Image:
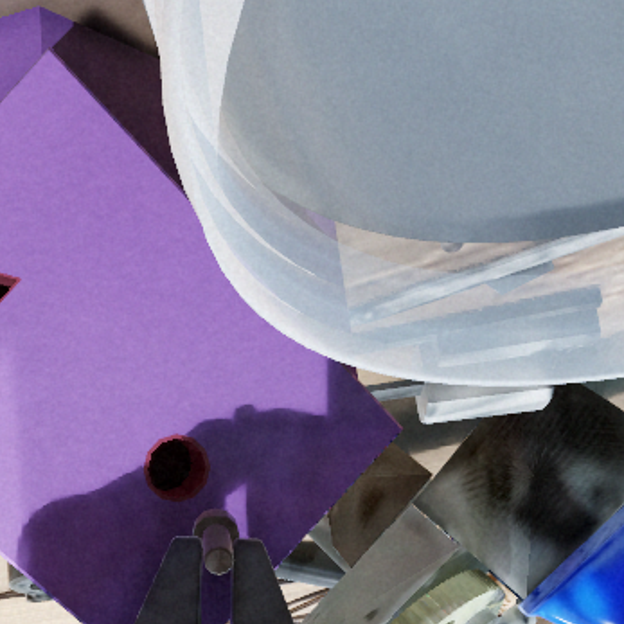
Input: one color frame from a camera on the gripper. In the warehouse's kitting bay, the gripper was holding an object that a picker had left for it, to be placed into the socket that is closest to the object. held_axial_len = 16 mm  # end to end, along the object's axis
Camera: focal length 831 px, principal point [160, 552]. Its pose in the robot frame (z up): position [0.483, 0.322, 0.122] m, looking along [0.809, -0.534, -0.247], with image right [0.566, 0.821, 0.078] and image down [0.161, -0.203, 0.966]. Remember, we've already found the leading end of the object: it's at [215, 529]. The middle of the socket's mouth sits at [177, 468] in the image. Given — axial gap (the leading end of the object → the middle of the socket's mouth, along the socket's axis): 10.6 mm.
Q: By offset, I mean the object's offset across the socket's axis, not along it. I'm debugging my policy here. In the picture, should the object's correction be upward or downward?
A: Upward
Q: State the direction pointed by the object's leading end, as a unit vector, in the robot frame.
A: [0.75, -0.43, -0.51]
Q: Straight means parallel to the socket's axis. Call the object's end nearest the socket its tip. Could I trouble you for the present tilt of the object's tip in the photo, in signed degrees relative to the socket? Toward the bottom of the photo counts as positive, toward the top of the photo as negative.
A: -6°
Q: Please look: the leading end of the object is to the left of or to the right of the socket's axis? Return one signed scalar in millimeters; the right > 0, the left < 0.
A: 4
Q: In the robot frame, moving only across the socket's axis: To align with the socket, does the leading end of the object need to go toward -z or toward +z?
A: -z
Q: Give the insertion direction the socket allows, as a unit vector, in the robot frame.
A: [0.64, -0.64, -0.43]
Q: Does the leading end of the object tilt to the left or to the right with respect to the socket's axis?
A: Right
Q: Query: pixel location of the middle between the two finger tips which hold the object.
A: [222, 544]
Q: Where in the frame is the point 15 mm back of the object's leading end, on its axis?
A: [218, 558]
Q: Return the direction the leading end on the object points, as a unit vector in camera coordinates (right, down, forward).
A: [0.03, -0.28, 0.96]
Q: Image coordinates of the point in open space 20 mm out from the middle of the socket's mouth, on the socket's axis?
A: [208, 480]
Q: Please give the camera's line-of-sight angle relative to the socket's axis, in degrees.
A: 13 degrees
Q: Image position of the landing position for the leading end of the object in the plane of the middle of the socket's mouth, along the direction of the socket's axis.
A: [198, 519]
